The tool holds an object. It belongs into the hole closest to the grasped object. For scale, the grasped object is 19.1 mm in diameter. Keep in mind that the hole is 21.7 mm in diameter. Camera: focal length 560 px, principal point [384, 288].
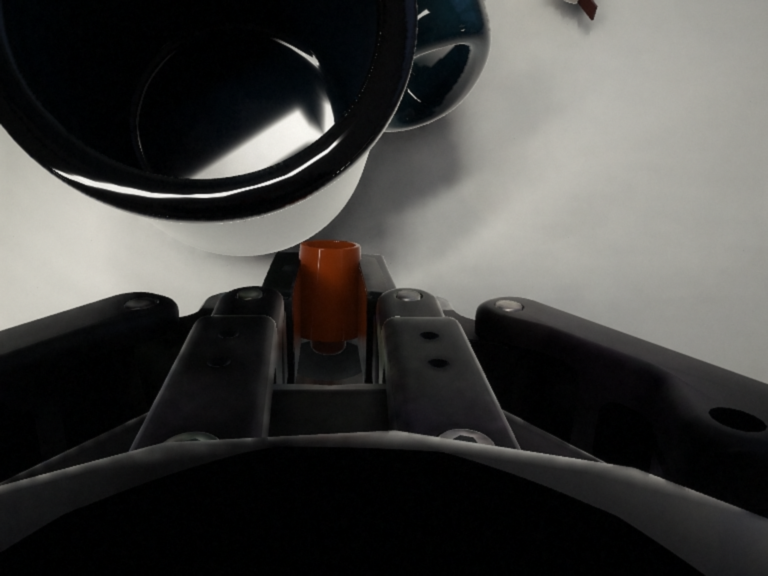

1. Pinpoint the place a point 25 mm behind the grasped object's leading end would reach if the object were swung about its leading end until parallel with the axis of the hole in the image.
[331, 262]
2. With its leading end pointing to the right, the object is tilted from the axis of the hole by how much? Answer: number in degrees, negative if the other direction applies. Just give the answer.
1
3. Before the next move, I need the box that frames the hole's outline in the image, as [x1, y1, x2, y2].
[286, 339, 368, 380]
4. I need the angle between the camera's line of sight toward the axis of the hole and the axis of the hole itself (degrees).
60°
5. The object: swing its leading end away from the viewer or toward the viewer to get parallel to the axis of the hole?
away
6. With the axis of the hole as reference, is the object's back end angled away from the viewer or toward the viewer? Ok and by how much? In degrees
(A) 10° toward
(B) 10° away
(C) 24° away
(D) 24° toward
B
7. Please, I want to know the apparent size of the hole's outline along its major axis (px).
82 px
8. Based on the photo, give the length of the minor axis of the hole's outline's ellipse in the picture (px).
41 px
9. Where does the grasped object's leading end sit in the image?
[328, 350]
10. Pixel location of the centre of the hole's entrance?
[327, 358]
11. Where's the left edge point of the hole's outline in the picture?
[286, 357]
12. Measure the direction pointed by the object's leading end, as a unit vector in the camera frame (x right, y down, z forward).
[-0.04, 0.97, 0.22]
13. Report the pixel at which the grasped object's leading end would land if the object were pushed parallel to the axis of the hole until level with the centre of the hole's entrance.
[327, 355]
